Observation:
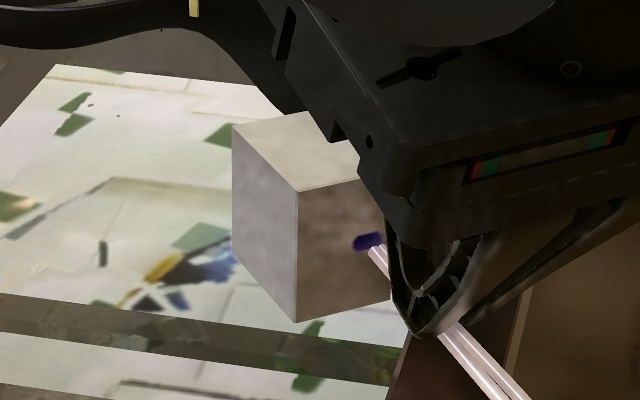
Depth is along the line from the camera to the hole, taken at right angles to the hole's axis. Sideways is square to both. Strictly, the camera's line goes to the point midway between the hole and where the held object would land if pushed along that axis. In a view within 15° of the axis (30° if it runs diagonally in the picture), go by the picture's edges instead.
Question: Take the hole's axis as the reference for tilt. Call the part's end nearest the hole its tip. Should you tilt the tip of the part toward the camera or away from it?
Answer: away
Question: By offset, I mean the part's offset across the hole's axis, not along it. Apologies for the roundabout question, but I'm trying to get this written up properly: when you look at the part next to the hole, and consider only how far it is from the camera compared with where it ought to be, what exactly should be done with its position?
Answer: Move it closer to the camera
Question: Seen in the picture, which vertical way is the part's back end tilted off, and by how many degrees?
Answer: Down, 3°
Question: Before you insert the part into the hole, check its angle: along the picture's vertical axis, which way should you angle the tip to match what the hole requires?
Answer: Down
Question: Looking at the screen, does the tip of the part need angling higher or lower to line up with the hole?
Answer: Lower
